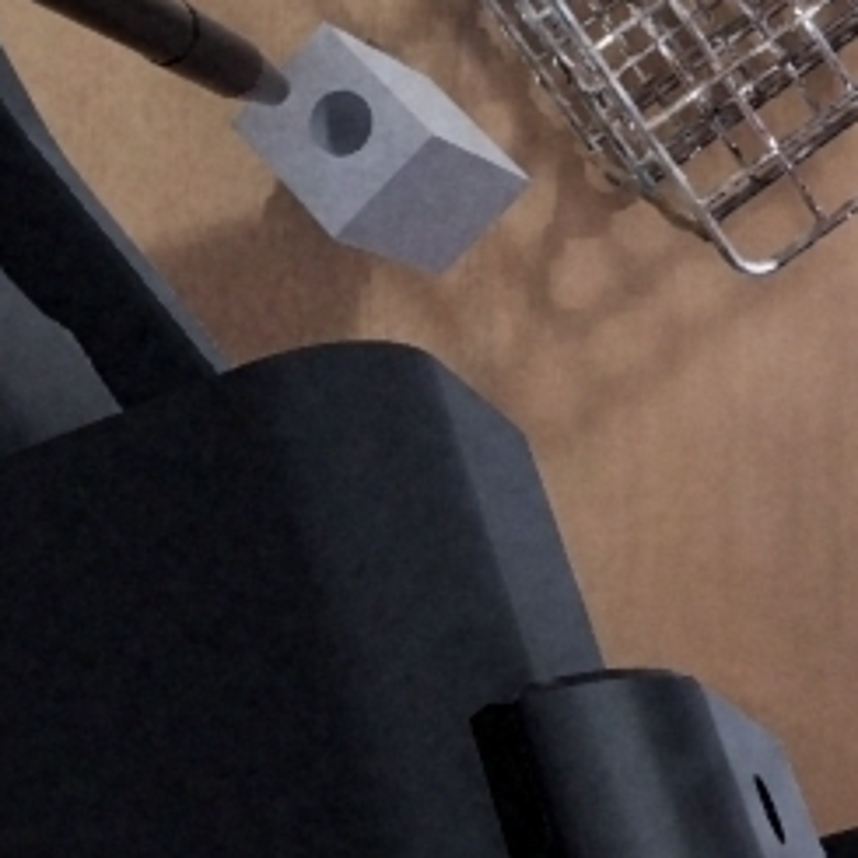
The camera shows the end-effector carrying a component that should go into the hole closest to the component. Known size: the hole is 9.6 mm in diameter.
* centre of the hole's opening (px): [340, 123]
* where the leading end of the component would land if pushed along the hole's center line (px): [343, 122]

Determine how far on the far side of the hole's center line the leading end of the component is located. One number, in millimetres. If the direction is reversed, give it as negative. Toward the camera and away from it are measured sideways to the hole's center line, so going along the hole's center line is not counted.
0
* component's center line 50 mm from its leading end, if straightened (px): [104, 12]

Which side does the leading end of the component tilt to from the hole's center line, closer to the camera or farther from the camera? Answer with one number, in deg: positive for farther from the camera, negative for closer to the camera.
4
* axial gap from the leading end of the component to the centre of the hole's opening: 21 mm
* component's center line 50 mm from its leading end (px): [137, 13]
